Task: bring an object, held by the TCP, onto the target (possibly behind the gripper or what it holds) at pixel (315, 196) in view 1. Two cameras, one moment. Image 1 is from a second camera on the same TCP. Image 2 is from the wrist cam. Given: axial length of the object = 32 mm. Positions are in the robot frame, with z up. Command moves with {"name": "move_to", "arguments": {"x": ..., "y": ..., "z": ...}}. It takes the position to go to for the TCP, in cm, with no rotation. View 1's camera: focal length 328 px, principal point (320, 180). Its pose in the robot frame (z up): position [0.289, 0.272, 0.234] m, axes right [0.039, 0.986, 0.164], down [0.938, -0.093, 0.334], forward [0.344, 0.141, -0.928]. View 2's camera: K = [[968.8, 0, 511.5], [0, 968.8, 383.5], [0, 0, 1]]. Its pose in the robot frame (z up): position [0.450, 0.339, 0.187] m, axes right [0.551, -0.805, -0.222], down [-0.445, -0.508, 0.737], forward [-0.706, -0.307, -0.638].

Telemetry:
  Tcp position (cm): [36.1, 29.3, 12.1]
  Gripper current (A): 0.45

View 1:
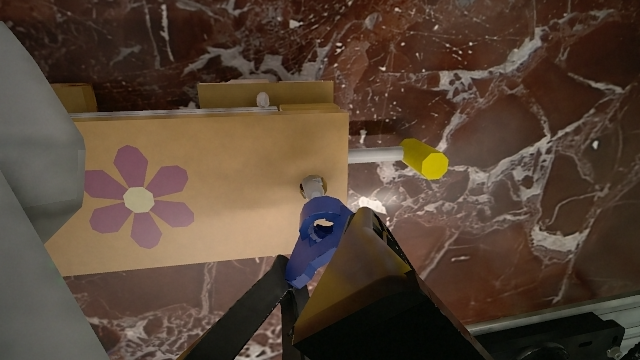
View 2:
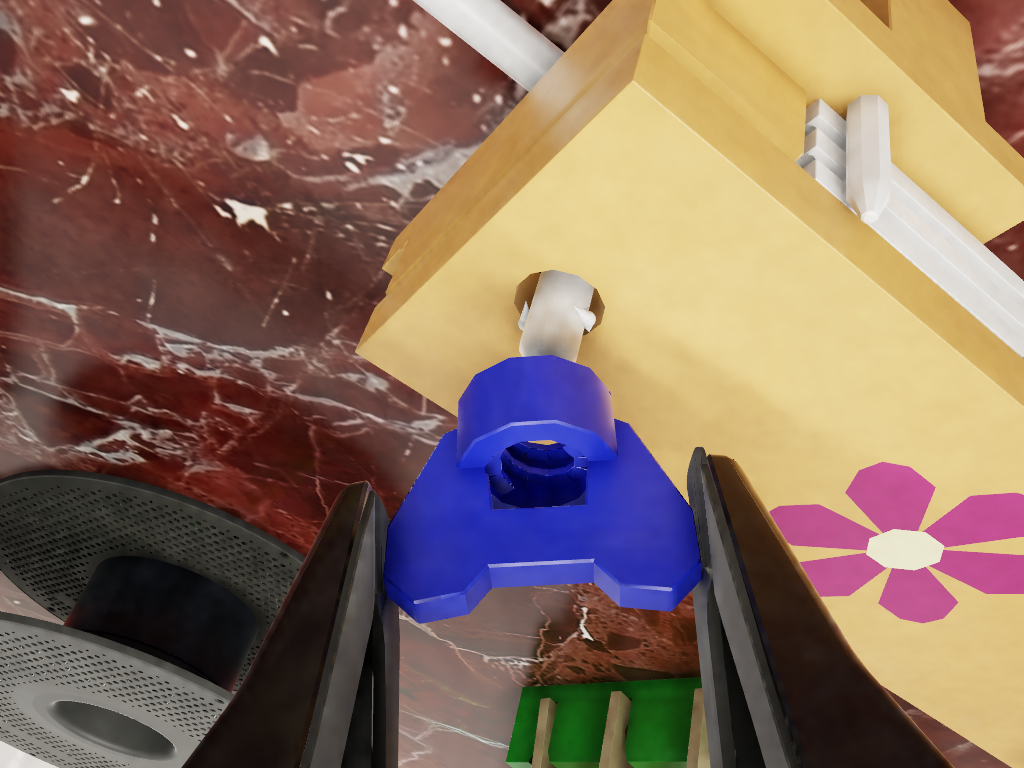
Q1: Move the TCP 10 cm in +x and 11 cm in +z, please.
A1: {"name": "move_to", "arguments": {"x": 46.1, "y": 29.3, "z": 23.1}}

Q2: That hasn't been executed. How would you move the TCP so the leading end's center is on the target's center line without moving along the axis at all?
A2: {"name": "move_to", "arguments": {"x": 35.7, "y": 29.1, "z": 12.1}}

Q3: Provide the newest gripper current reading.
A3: 0.45 A
